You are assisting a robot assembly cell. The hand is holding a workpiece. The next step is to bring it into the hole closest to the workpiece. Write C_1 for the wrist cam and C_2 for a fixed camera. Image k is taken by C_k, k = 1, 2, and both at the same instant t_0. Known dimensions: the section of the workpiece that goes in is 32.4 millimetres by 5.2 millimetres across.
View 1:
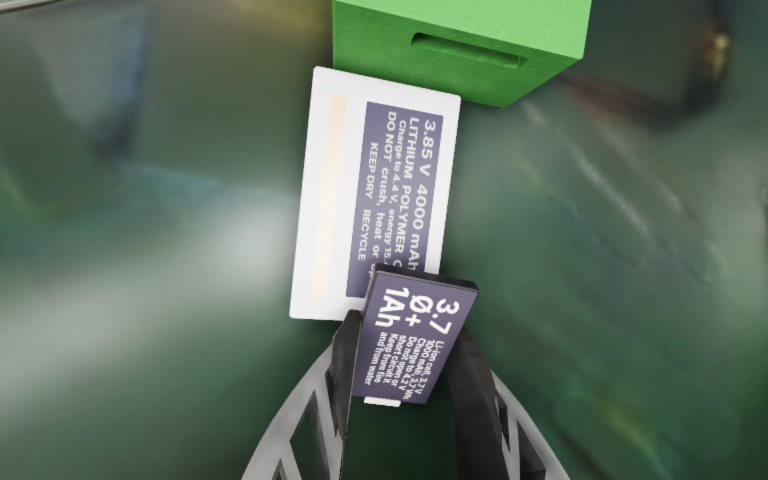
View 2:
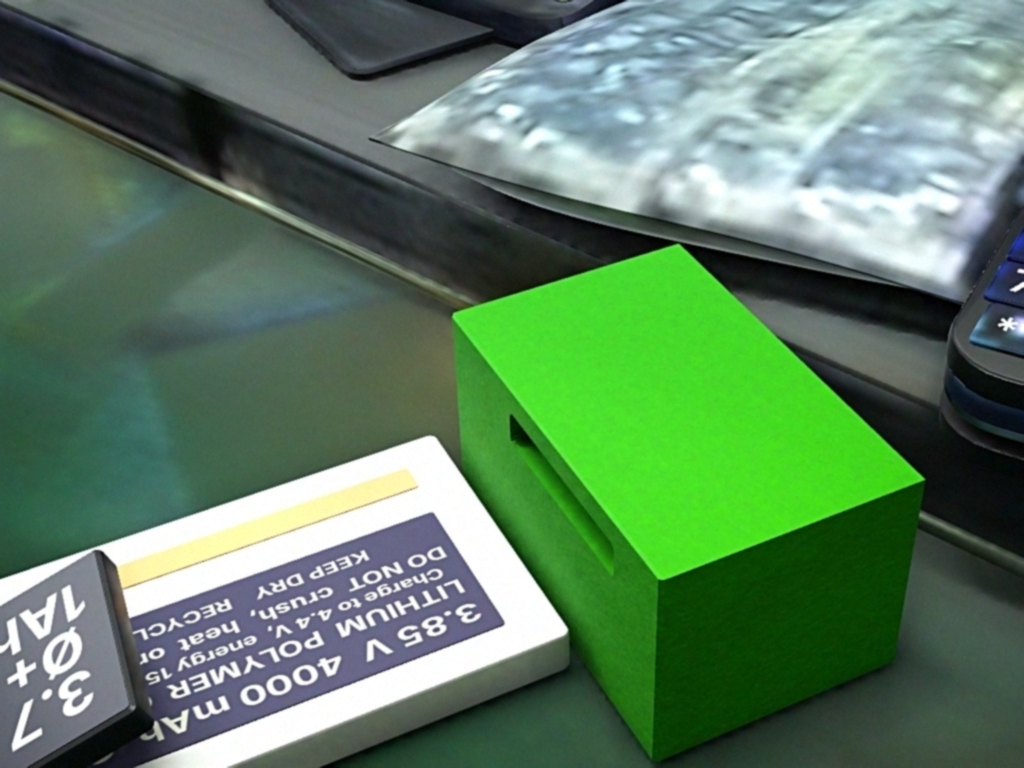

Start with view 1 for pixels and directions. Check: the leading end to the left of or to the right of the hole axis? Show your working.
Leading end at [428, 275], hole at [469, 51]
Gap along the axis ≈ 64.4 mm
Pushed straight in, it lands at [457, 50]
Its miss has a component of 11.8 px left
Scale that way ≈ 3.64 px/mm
Offset = 11.8 / 3.64 = 3.2 mm
Answer: Left
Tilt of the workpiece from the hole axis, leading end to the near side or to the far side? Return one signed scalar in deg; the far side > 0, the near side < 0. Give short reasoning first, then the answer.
If it were straight, the workpiece would be seen about 99° from end-on
It's seen about 117° from end-on
Its tail end leans 117 - 99 = 18° to the far side, so its leading end points to the near side
Answer: -18
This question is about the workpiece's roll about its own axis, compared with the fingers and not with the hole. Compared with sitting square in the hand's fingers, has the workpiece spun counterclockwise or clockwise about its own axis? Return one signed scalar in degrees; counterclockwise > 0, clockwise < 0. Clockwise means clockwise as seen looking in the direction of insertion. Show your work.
Across its leading end, its midline runs from [375, 265] to [478, 285]
Square in the fingers, that would run from [375, 265] to [479, 286]
So it's rolled about 0°
Answer: 0
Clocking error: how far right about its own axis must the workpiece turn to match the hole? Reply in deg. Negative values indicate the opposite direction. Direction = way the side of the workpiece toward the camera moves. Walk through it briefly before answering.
Across its leading end, its midline runs from [375, 265] to [478, 285]
Matched to the hole, that would run from [375, 266] to [478, 285]
So it's rolled about 1° left
Answer: 1
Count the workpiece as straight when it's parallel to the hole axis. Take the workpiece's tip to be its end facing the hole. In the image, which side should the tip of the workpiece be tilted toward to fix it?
Left
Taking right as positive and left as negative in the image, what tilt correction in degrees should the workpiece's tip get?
-12°
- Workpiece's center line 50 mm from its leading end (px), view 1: [384, 390]
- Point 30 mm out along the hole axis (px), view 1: [455, 159]
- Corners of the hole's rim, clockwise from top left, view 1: [415, 31], [530, 58], [516, 69], [409, 45]
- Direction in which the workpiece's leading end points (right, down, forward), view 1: [0.26, -0.88, -0.40]
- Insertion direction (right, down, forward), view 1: [0.12, -0.99, -0.06]
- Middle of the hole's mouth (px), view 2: [559, 491]
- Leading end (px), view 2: [127, 631]
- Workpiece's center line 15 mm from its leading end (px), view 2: [32, 687]
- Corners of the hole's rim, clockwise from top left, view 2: [509, 410], [614, 546], [613, 578], [510, 441]
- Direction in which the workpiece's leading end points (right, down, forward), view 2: [0.86, -0.51, 0.00]
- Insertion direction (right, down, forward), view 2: [0.90, -0.29, 0.32]
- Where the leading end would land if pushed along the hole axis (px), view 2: [549, 482]
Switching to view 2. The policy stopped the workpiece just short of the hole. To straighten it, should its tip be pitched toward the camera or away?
Its tip should be pitched away from the camera.
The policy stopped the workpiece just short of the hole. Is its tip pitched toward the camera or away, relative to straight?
Its tip is pitched toward the camera.
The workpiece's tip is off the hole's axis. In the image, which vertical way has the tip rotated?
Up
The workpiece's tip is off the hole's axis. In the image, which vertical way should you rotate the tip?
Down
